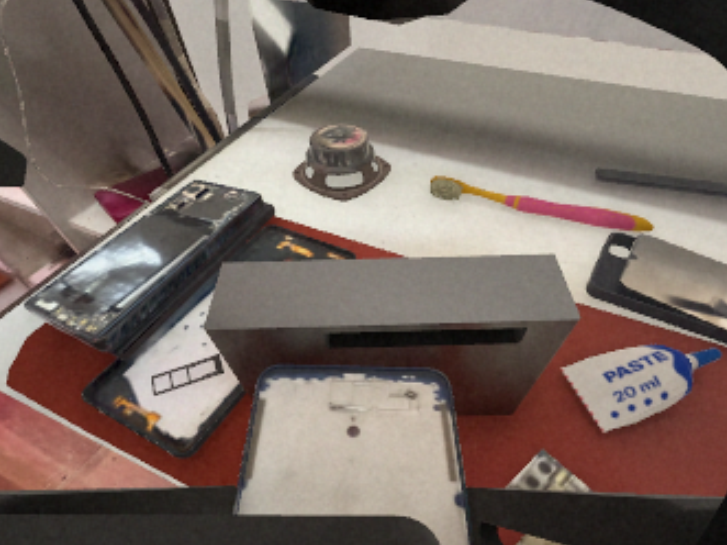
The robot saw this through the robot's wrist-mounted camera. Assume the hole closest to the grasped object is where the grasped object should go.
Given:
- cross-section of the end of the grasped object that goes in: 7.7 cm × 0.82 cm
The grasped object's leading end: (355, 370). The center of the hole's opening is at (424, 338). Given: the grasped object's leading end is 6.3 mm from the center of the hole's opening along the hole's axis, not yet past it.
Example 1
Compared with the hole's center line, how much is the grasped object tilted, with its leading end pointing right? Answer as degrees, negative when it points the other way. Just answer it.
0.1
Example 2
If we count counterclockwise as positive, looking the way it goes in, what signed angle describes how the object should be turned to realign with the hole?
4.9°
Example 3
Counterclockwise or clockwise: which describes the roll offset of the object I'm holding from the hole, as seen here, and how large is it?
Clockwise, 4.9°.
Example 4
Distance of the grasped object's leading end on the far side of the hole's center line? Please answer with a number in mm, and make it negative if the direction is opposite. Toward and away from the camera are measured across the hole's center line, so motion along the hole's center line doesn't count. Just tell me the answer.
11.0
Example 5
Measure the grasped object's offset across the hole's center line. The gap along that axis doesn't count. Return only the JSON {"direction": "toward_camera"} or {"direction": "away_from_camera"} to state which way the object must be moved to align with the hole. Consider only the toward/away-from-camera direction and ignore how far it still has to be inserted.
{"direction": "toward_camera"}
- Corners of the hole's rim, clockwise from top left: (323, 333), (528, 327), (519, 343), (326, 348)
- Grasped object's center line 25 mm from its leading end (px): (355, 425)
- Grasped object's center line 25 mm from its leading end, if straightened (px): (355, 425)
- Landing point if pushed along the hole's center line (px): (355, 358)
